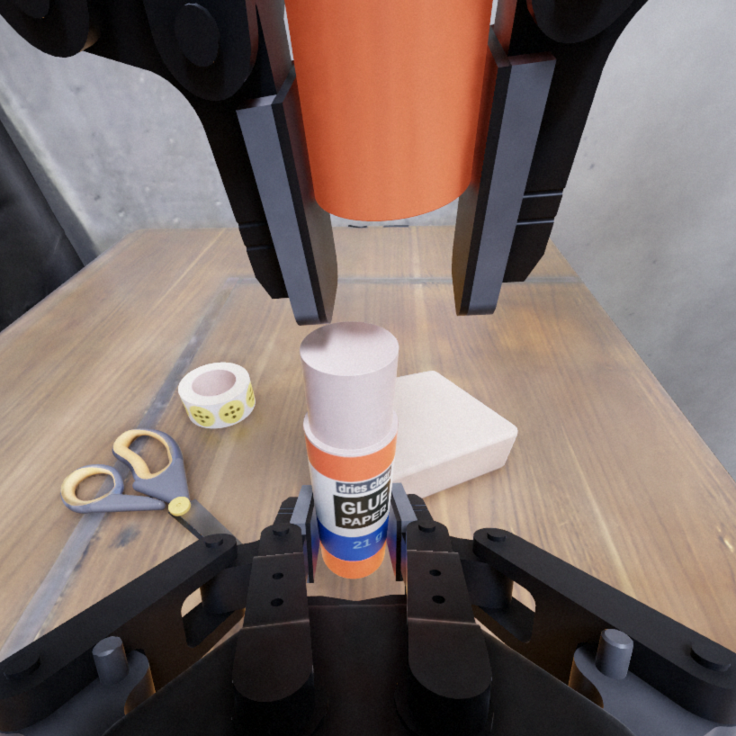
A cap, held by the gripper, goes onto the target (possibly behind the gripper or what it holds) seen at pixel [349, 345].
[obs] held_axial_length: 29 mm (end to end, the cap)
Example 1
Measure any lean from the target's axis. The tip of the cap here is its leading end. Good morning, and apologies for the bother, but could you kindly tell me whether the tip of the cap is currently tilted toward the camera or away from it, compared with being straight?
Away

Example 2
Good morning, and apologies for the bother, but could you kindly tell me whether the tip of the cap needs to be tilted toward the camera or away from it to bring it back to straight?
Toward

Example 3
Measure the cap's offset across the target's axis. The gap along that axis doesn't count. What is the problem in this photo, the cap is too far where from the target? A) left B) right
B

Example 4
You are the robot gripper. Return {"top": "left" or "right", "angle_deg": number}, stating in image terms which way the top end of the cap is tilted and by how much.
{"top": "left", "angle_deg": 5}
